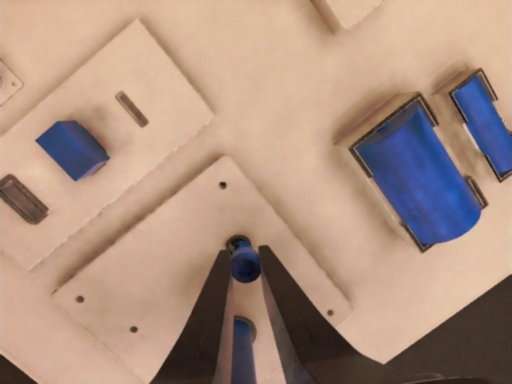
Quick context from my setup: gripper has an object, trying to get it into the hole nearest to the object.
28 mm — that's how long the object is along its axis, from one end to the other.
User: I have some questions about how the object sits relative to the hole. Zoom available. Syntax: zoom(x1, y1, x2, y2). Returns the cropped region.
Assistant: zoom(190, 210, 290, 310)
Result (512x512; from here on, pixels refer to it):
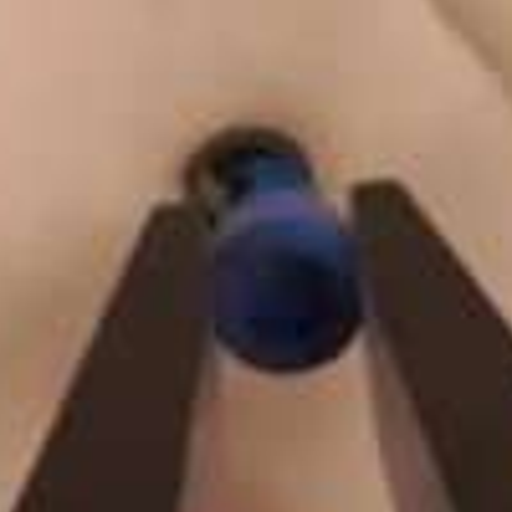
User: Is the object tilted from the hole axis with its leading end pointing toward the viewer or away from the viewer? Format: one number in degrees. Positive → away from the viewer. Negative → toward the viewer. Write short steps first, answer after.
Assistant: Leading end at (273, 197)
20 mm back along its center line: (284, 263)
If it were straight, that would be at (286, 294)
The difference has a component of 30.0 px toward the viewer
At about 11.17 px/mm, that's 30.0 / 11.17 = 2.7 mm
Its rear end leans asin(2.7 / 20) = 8° that way, so its leading end points away from the viewer
Final answer: 8
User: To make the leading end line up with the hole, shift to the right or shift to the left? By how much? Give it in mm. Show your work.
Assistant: Leading end at (273, 197), hole at (248, 186)
Gap along the axis ≈ 3.4 mm
Pushed straight in, it lands at (271, 183)
Its miss has a component of 23.5 px to the right
Scale that way ≈ 10.42 px/mm
Offset = 23.5 / 10.42 = 2.3 mm
Final answer: Left, 2.3 mm
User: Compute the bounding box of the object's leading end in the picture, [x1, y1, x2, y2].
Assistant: [230, 155, 316, 239]
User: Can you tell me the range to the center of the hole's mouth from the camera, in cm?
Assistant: 16.0 cm
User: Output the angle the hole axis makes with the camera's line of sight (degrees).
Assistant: 23°
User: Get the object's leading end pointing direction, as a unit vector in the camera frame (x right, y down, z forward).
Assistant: [-0.08, -0.10, 0.99]
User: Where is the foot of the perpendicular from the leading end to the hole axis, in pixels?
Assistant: (249, 201)
